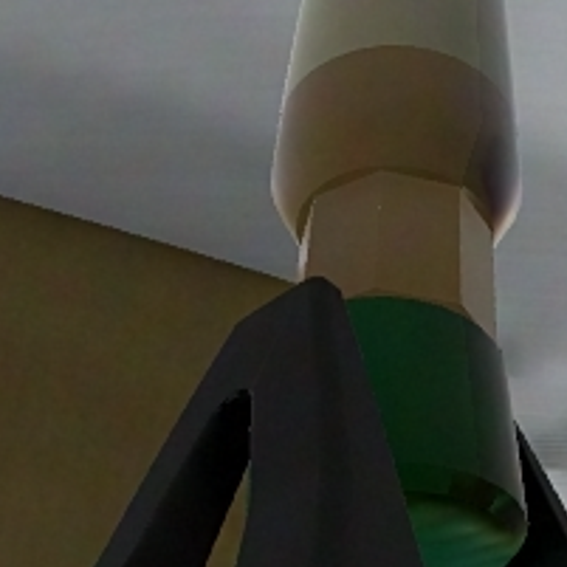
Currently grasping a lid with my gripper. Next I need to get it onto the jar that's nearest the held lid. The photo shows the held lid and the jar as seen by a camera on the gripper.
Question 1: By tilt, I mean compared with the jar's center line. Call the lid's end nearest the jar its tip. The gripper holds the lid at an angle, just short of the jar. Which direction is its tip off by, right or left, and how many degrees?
Left, 3.1 degrees
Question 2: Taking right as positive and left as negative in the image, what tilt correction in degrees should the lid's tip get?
3.1°
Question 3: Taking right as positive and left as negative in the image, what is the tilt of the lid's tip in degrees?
-3.1°
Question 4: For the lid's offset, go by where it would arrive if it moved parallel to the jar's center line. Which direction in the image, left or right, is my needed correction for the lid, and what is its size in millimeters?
Right, 1 mm
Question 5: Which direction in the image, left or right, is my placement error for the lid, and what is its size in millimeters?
Left, 1 mm
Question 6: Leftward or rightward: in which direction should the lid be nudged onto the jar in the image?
Rightward
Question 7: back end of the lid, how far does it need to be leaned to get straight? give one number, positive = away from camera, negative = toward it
+8.5°
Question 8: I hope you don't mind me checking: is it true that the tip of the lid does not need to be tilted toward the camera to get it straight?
No
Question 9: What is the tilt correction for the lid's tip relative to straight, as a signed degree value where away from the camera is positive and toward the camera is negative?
-8.5°
